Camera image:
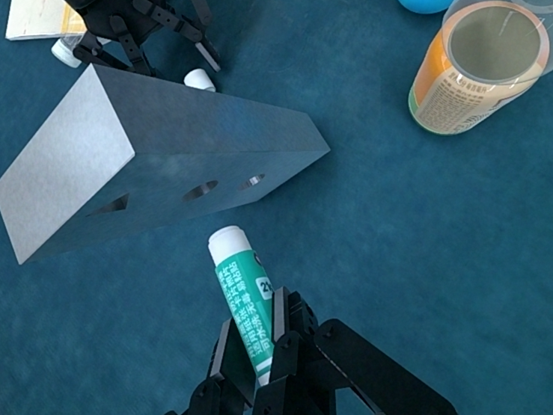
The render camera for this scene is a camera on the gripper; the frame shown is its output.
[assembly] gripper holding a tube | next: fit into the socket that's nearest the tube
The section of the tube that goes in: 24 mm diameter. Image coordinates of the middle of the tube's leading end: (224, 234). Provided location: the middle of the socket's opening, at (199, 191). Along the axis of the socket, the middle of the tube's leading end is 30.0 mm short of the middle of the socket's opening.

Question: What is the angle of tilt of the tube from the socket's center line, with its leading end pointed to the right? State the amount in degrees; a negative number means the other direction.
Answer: 4
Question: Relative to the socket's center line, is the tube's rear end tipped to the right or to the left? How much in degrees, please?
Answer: 4° left
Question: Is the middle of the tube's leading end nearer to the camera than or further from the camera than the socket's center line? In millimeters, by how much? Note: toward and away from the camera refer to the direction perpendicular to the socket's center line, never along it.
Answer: Can't tell exactly from this view: somewhere between 11.0 mm nearer and 0.0 mm. I'd look again from closer, or from another side.
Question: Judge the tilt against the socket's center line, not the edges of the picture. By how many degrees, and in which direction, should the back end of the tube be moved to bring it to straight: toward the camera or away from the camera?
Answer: 16°, away from the camera
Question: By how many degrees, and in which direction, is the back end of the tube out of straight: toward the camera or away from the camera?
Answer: 16°, toward the camera
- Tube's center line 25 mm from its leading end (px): (241, 274)
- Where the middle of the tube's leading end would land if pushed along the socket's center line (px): (200, 189)
